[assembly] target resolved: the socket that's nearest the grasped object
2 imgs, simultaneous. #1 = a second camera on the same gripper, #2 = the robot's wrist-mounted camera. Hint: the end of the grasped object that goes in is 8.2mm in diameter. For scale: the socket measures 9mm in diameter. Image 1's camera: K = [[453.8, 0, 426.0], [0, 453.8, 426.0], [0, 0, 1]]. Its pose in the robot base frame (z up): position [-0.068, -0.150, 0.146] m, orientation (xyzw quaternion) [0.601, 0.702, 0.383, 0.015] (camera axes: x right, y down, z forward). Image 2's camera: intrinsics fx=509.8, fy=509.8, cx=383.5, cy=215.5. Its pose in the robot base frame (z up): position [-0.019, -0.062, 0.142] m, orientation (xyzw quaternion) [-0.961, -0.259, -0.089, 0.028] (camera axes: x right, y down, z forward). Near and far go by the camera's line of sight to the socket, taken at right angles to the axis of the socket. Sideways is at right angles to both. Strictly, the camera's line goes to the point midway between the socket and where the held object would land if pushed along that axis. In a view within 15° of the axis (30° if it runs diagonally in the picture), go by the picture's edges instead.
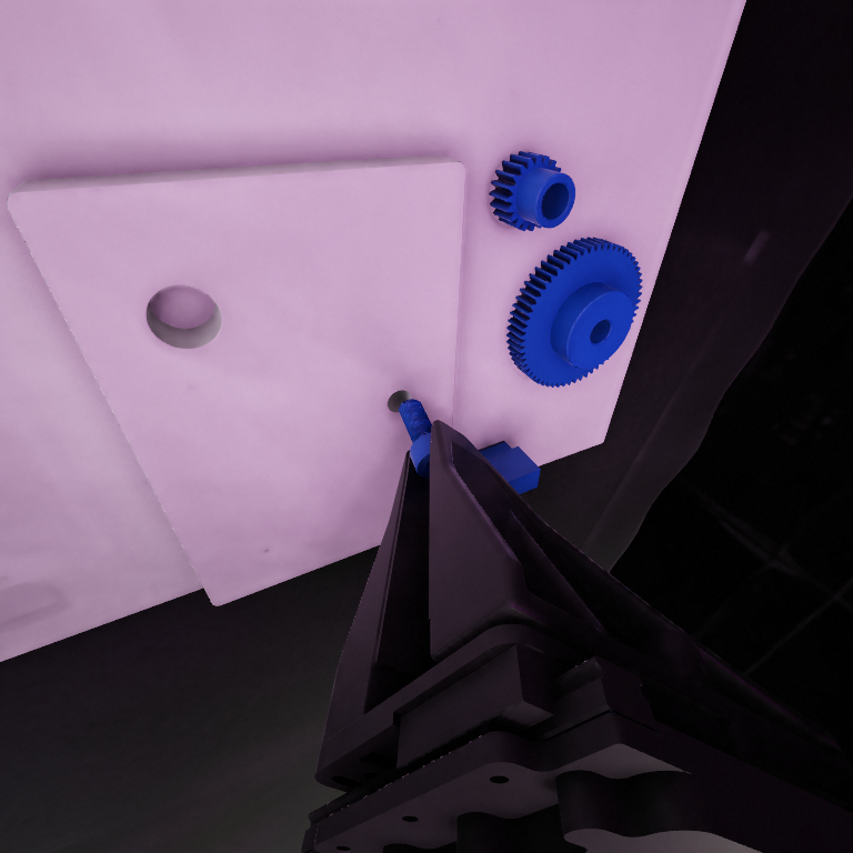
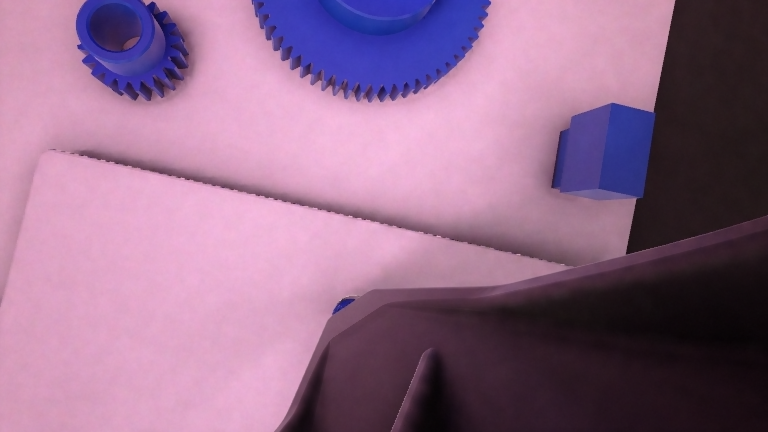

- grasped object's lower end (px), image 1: (410, 407)
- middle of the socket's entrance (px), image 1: (399, 401)
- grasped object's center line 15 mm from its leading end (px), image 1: (423, 436)
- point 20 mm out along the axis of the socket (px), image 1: (423, 433)
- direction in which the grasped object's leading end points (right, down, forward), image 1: [-0.32, -0.65, 0.69]
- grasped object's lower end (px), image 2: (349, 315)
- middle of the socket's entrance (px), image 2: (353, 314)
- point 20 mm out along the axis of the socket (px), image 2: (365, 333)
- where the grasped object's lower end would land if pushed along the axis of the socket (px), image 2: (345, 309)
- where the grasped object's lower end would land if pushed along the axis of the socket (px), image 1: (401, 396)

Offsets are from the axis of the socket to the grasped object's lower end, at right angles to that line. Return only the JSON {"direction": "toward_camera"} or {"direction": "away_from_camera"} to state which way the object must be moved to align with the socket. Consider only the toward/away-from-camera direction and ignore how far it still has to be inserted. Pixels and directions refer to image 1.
{"direction": "away_from_camera"}

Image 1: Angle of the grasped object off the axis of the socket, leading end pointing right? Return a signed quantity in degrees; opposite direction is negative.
+9

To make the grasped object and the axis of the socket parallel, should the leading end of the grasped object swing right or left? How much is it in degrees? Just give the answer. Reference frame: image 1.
9 degrees left

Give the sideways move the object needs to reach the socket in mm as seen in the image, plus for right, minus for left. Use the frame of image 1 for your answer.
-1.7 mm

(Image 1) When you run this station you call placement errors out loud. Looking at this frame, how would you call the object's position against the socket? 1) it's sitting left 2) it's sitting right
2

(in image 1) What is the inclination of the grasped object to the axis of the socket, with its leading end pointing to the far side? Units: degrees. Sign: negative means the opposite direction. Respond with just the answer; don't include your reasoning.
-1

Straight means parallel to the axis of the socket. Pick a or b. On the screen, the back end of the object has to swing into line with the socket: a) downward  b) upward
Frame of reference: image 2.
b

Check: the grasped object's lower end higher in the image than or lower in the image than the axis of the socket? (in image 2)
higher

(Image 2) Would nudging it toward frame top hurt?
Yes

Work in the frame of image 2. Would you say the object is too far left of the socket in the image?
Yes

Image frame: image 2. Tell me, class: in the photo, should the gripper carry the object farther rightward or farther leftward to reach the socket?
It should carry it farther rightward.
